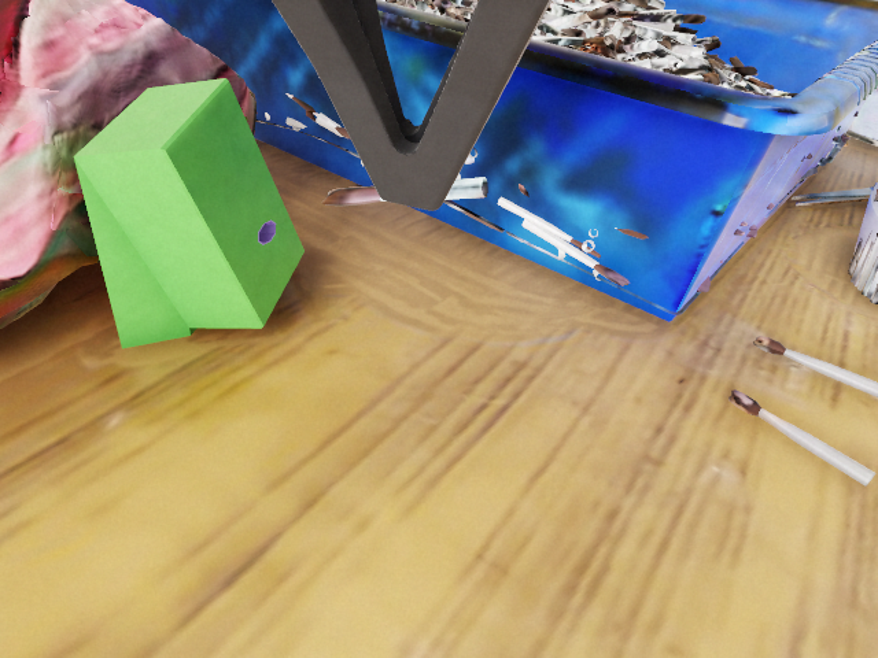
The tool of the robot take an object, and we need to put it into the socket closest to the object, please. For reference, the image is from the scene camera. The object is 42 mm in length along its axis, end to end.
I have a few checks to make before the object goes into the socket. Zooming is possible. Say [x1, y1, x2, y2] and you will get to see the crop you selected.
[240, 120, 440, 320]
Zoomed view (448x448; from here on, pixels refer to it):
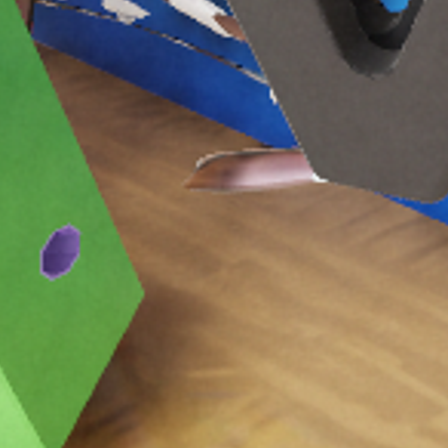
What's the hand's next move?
Swing the object's rear end 5 deg away from the camera, pivoting on its leading end. Move the object 7.9 mm down in the image. Then guide it straight in.
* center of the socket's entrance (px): (61, 252)
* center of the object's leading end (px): (188, 173)
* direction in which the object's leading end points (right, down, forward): [-0.93, -0.02, 0.37]
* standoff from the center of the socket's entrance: 16.8 mm
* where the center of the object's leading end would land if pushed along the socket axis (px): (55, 181)
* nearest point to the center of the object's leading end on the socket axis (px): (193, 245)
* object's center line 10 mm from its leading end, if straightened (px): (271, 168)
